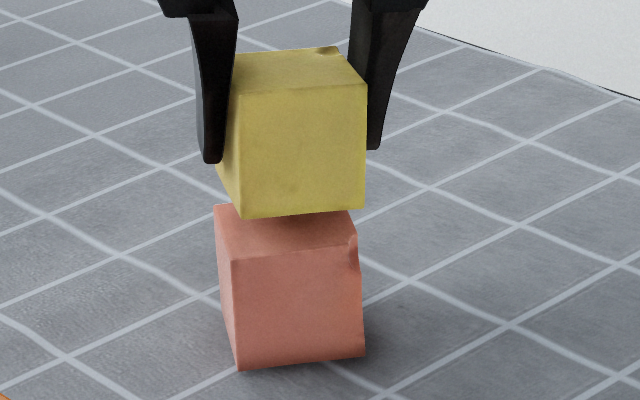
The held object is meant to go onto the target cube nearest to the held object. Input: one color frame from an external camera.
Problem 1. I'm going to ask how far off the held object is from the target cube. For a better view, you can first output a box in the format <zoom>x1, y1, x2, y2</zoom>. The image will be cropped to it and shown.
<zoom>150, 60, 410, 320</zoom>
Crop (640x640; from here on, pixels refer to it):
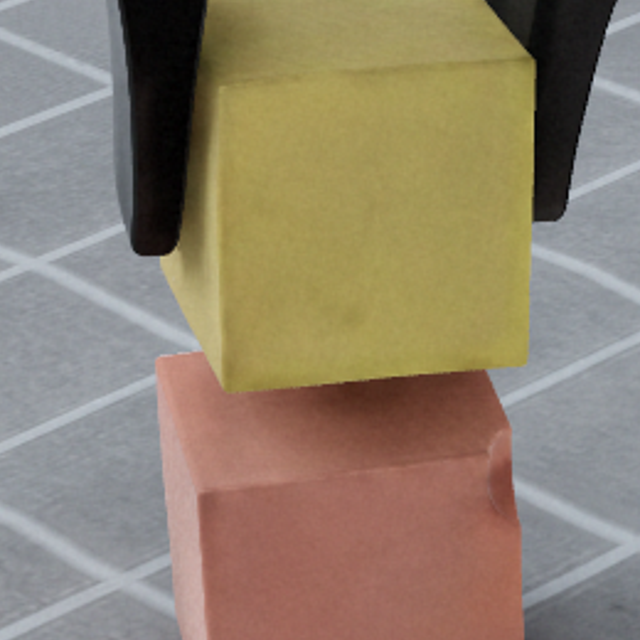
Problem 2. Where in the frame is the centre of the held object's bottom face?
[341, 318]
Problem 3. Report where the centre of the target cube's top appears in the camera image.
[334, 398]
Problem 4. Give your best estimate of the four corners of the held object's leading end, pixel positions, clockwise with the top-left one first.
[156, 267], [450, 246], [533, 371], [222, 395]
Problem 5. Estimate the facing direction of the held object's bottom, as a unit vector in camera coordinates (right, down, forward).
[-0.03, 0.91, 0.40]
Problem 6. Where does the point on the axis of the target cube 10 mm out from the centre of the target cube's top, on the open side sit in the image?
[329, 316]
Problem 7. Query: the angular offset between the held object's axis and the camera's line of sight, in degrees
66°
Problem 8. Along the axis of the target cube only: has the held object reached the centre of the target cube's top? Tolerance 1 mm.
no
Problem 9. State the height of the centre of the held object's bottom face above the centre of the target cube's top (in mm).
8 mm
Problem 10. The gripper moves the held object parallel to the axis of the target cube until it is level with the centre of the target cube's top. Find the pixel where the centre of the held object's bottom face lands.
[345, 383]
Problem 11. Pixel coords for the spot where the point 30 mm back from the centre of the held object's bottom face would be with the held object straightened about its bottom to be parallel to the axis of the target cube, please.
[325, 65]
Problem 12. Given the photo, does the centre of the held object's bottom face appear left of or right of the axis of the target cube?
right
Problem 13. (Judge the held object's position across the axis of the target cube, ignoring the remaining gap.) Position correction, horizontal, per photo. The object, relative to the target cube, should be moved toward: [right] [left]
Left
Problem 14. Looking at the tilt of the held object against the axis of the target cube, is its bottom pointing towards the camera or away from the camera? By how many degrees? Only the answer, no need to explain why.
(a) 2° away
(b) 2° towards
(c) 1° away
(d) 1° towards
b
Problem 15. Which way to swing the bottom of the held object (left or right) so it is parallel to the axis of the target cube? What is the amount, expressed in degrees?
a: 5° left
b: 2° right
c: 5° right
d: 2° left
c
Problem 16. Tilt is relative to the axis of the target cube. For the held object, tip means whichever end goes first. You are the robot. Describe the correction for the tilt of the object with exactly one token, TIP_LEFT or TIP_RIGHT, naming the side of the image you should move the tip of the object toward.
TIP_RIGHT
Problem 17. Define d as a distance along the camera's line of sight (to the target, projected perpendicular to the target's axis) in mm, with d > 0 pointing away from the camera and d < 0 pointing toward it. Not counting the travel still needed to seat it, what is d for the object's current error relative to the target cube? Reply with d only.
3
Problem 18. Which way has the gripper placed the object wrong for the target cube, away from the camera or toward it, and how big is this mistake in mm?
Away from the camera, 3 mm.
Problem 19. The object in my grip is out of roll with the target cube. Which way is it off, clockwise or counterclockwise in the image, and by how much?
Counterclockwise, by 4°.
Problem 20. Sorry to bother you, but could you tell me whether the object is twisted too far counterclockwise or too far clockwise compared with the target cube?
Counterclockwise
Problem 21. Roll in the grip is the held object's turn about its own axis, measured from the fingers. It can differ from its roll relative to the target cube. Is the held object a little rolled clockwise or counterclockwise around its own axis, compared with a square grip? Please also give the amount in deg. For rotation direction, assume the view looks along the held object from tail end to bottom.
counterclockwise, 6°
